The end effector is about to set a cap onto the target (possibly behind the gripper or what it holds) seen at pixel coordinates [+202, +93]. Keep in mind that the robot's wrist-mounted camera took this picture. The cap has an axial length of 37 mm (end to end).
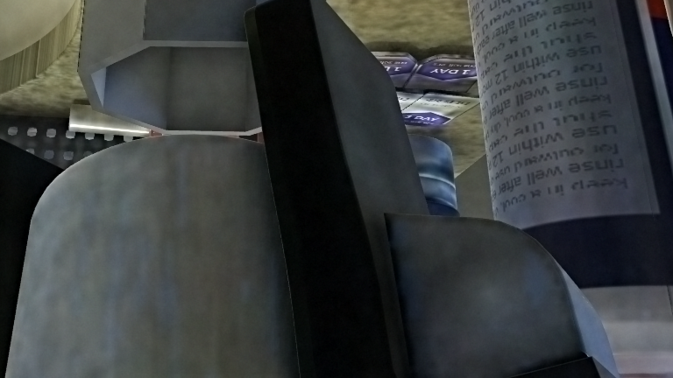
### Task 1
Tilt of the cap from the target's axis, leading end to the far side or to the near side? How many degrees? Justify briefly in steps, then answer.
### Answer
If it were straight, the cap would be seen about 76° from end-on
It's seen about 56° from end-on
Its back end leans 76 - 56 = 20° to the near side, so its leading end points to the far side
Answer: far side, 20 degrees
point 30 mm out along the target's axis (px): (194, 363)
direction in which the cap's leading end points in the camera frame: [0.05, -0.70, 0.71]
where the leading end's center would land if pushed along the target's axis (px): (198, 94)
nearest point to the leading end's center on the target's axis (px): (198, 226)
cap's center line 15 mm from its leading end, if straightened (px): (189, 371)
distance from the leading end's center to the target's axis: 0.5 mm
